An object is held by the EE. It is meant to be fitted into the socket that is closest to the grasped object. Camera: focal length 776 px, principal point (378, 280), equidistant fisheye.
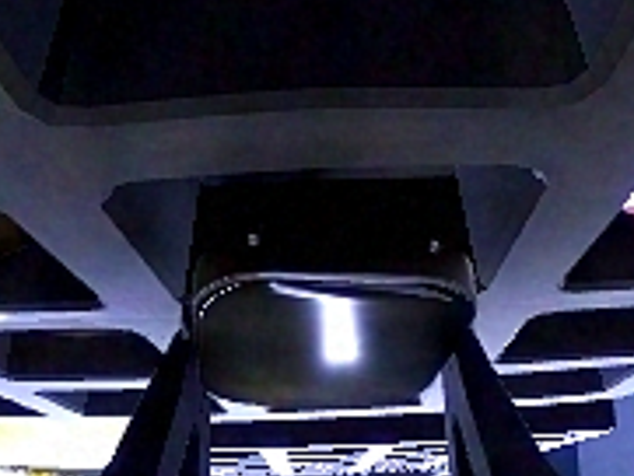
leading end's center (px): (323, 291)
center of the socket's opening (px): (327, 252)
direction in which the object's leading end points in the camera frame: [-0.06, -0.88, 0.47]
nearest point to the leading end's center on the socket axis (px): (329, 291)
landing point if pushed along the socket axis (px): (322, 253)
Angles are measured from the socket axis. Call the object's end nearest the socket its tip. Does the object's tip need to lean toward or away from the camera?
It needs to lean toward the camera.
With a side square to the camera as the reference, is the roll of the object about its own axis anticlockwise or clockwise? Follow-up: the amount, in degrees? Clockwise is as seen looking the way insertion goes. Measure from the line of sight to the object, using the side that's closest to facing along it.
7.6 degrees clockwise
